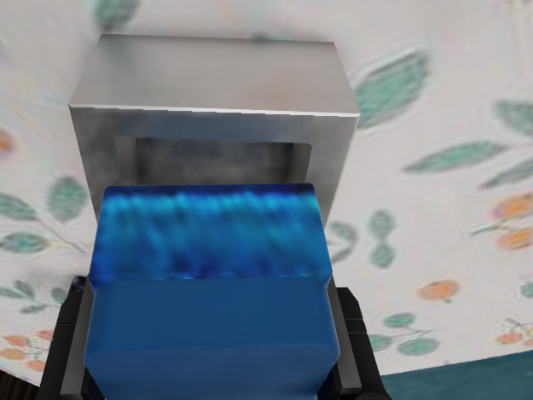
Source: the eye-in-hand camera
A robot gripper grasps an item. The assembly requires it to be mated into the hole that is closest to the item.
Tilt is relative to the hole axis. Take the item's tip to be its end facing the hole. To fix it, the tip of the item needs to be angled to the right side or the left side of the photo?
It needs to be angled to the right side.
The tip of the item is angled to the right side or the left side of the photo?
It is angled to the left side.
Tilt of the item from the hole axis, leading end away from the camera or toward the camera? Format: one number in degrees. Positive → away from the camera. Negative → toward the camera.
-5
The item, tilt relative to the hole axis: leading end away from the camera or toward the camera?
Toward
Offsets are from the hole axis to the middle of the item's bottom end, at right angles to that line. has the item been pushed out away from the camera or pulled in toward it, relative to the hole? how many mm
pushed out away from the camera, 1.0 mm
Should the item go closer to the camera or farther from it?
Closer
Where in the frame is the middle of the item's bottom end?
[210, 239]
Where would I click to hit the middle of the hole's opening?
[212, 206]
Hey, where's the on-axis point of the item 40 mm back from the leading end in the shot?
[213, 356]
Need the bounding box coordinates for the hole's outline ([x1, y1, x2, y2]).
[113, 136, 313, 259]
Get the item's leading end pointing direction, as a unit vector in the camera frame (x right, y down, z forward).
[-0.03, -0.72, 0.69]
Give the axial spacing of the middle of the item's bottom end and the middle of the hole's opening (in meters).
0.0147 m
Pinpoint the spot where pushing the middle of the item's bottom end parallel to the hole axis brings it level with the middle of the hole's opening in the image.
[211, 208]
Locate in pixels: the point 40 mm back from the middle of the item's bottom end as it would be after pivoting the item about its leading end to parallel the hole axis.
[205, 351]
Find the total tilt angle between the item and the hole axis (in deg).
6 deg
